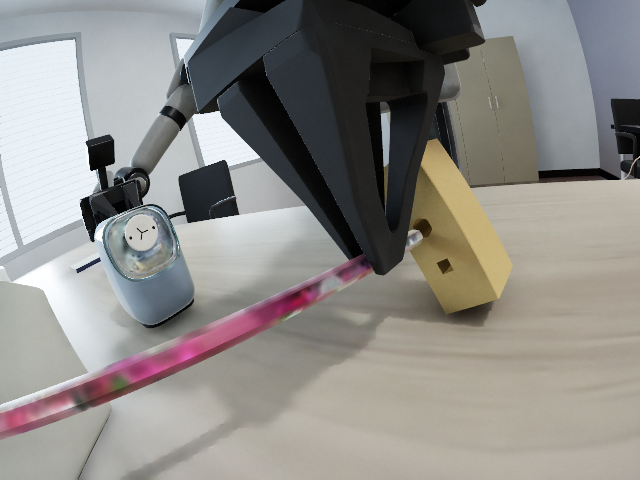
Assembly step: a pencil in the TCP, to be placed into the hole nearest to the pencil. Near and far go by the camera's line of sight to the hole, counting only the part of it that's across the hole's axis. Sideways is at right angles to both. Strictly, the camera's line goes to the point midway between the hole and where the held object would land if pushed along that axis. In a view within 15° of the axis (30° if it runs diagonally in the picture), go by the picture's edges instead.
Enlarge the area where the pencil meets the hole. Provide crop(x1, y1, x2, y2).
crop(360, 190, 460, 290)
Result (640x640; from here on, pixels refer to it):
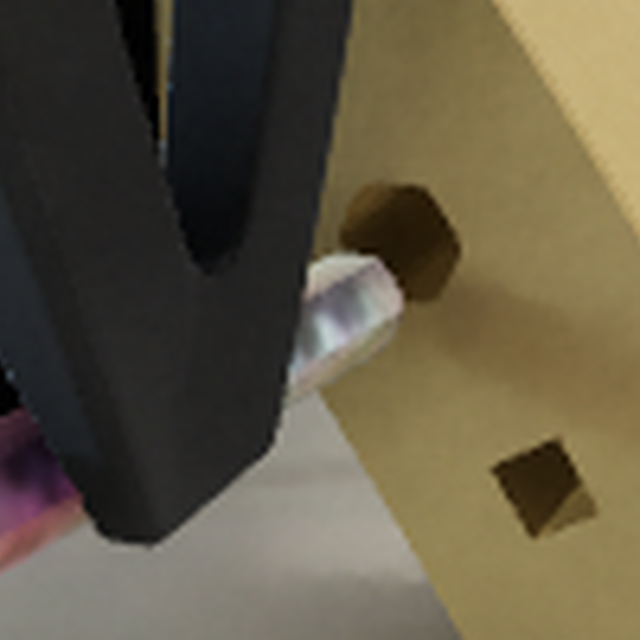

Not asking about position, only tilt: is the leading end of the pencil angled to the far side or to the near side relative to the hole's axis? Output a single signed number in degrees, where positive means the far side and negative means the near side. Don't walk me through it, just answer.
4

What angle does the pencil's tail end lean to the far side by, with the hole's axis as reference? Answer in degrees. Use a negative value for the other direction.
-4

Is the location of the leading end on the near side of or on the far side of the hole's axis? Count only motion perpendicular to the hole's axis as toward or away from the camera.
far side

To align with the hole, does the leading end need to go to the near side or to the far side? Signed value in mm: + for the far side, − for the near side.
-4
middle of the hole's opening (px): (398, 243)
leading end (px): (362, 300)
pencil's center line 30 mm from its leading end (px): (117, 432)
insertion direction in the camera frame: [0.70, -0.38, 0.61]
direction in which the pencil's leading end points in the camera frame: [0.73, -0.27, 0.63]
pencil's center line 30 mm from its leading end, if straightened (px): (128, 489)
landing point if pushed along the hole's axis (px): (381, 285)
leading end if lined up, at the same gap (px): (380, 258)
